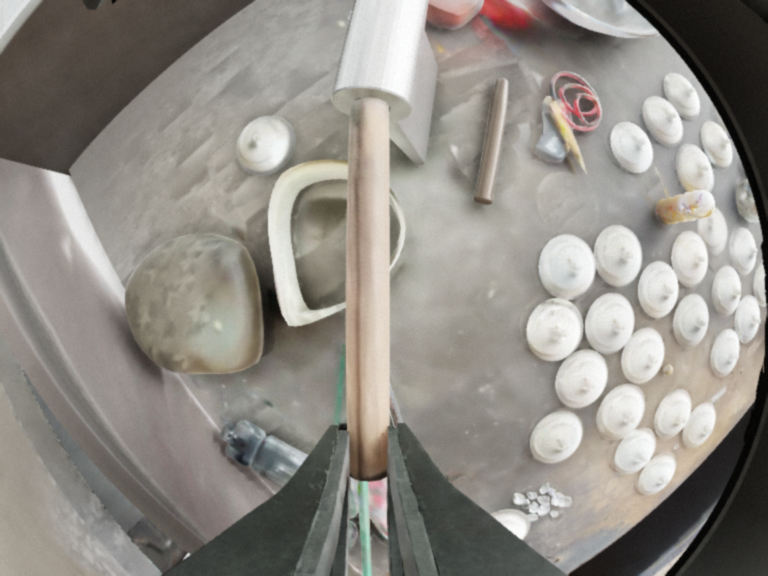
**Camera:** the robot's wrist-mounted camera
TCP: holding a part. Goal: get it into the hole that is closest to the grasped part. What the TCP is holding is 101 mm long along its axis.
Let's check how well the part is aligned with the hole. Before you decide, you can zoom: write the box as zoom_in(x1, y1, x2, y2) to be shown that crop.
zoom_in(250, 50, 450, 250)
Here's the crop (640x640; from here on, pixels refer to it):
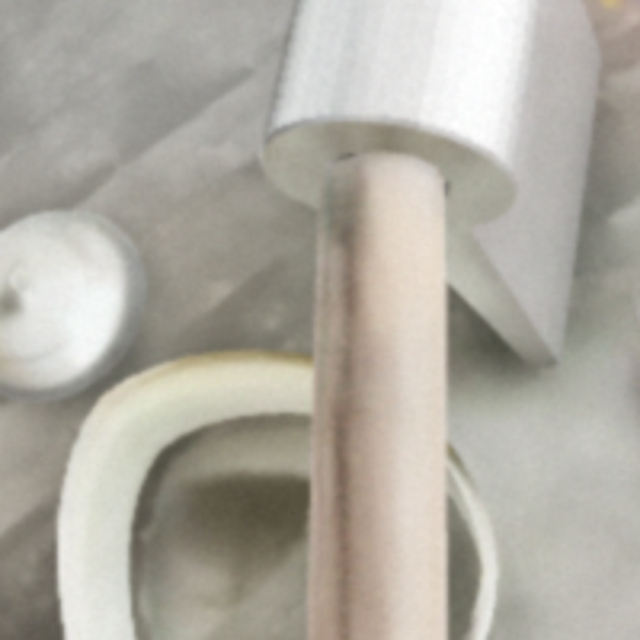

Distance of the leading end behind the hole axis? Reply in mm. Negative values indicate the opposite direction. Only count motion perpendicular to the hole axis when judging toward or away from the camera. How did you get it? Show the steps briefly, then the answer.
Leading end at (381, 184), hole at (387, 180)
Gap along the axis ≈ 4.0 mm
Pushed straight in, it lands at (389, 146)
Its miss has a component of 34.2 px toward the viewer
Scale that way ≈ 4.42 px/mm
Offset = 34.2 / 4.42 = 7.7 mm
Answer: -7.7

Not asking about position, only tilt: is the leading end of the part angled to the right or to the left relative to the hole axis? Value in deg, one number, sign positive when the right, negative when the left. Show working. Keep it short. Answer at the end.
Leading end at (381, 184)
30 mm back along its center line: (377, 503)
If it were straight, that would be at (325, 508)
The difference has a component of 50.1 px to the right
At about 12.11 px/mm, that's 50.1 / 12.11 = 4.1 mm
Its rear end leans asin(4.1 / 30) = 8° that way, so its leading end points to the left
Answer: -8

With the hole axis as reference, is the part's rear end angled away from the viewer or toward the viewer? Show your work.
If it were straight, the part would be seen about 66° from end-on
It's seen about 59° from end-on
Its rear end leans 66 - 59 = 7° toward the viewer, so its leading end points away from the viewer
Answer: Toward

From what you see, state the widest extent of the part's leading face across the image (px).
124

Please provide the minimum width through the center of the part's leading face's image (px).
62

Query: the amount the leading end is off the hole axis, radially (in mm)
7.7
